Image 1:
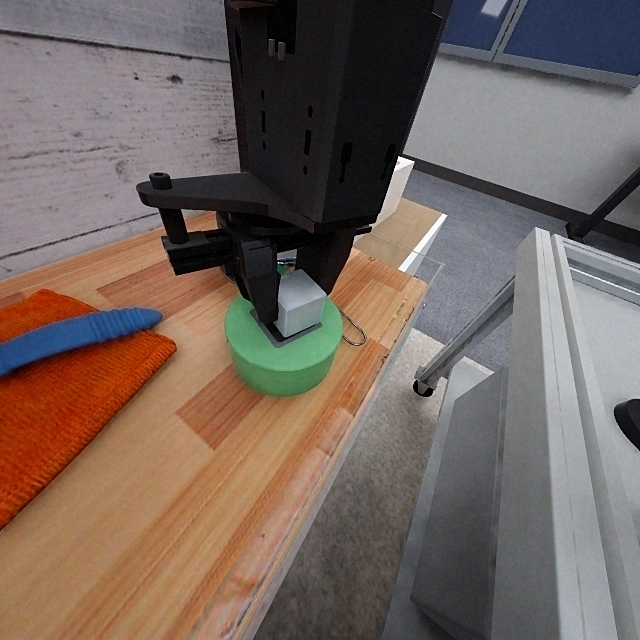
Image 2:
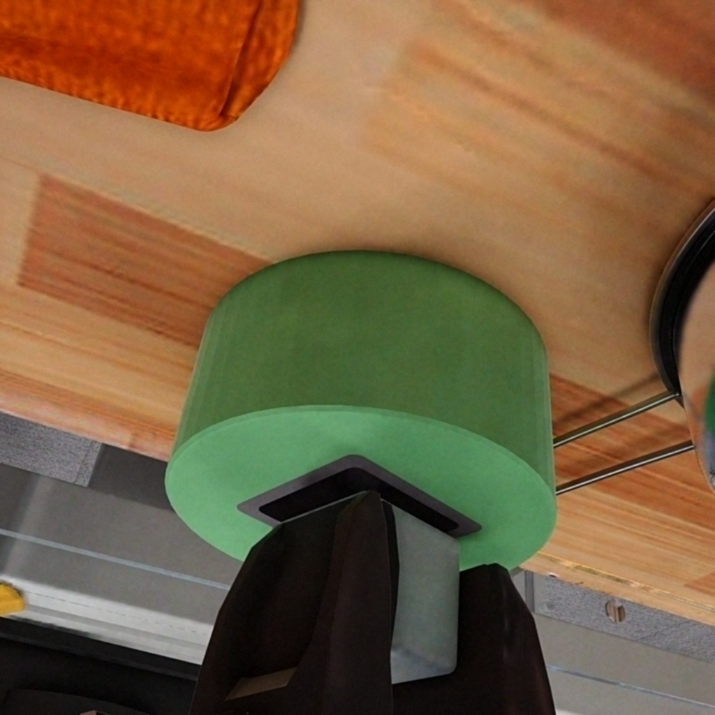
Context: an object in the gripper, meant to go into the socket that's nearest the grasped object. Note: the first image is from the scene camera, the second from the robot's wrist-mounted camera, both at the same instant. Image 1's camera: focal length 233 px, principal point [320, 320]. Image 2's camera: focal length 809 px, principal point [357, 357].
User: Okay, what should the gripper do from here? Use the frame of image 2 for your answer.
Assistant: Move the object 1.7 mm to the left and 3.0 mm toward the viewer. Then guide it straight in.
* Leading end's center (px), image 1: [291, 316]
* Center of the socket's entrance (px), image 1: [286, 318]
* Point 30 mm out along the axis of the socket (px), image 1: [288, 278]
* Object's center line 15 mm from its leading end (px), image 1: [294, 298]
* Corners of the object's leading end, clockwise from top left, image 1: [262, 309], [298, 296], [320, 322], [284, 339]
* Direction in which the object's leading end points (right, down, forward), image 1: [-0.17, 0.65, 0.74]
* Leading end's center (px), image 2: [365, 531]
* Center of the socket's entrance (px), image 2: [357, 517]
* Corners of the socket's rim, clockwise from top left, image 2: [254, 509], [356, 464], [463, 526], [358, 560]
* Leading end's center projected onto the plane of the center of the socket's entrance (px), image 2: [366, 526]
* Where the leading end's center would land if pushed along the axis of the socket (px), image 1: [291, 317]
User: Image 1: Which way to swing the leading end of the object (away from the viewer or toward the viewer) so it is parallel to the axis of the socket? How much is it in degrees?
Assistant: 0 degrees
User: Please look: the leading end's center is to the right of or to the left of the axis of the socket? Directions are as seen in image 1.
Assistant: Right
